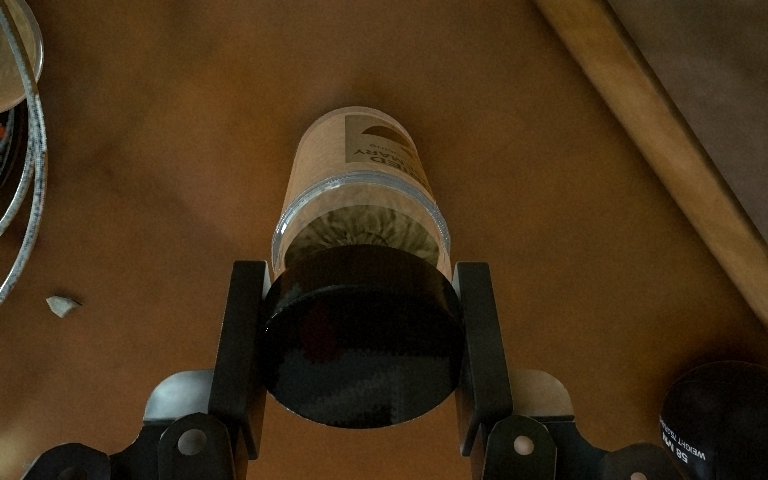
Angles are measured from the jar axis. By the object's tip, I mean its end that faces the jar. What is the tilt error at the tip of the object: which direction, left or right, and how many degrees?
Right, 2°
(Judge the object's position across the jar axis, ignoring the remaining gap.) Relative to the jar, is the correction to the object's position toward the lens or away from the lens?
Toward the lens
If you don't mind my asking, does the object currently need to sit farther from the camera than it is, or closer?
closer
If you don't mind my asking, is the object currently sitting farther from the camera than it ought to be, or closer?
farther
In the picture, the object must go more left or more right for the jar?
More right
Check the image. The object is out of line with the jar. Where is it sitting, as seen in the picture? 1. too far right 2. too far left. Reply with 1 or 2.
2
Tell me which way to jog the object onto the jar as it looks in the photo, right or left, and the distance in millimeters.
Right, 1 millimeter
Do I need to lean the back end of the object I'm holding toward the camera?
Yes.
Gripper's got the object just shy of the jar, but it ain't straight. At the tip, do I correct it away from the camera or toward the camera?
Away
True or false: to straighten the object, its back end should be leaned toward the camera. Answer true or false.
true
